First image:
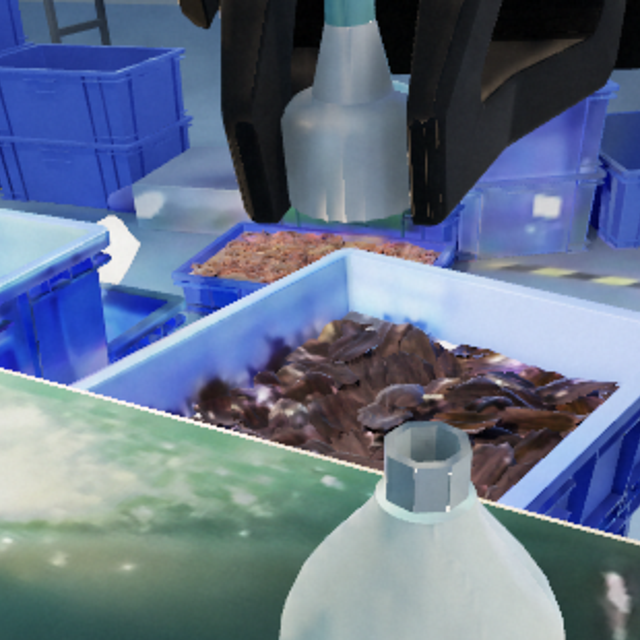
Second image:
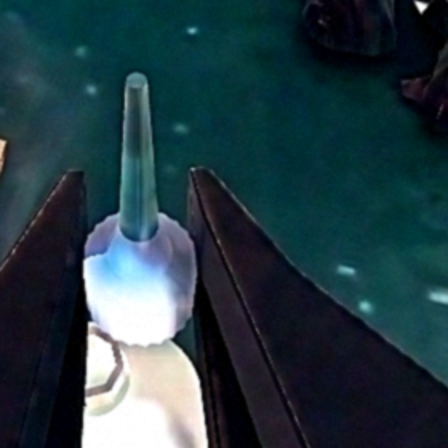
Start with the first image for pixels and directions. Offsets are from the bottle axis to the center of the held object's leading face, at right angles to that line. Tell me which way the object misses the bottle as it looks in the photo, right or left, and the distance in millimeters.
Left, 9.3 millimeters
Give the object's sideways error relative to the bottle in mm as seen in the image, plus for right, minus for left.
-9.3 mm
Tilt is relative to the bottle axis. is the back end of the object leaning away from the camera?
no
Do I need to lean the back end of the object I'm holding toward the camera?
No.
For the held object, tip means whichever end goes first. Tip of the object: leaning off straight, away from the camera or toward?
Away
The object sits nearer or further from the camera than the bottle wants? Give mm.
Further, 1.9 mm.
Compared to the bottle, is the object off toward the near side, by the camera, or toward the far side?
Toward the far side, 1.9 mm.
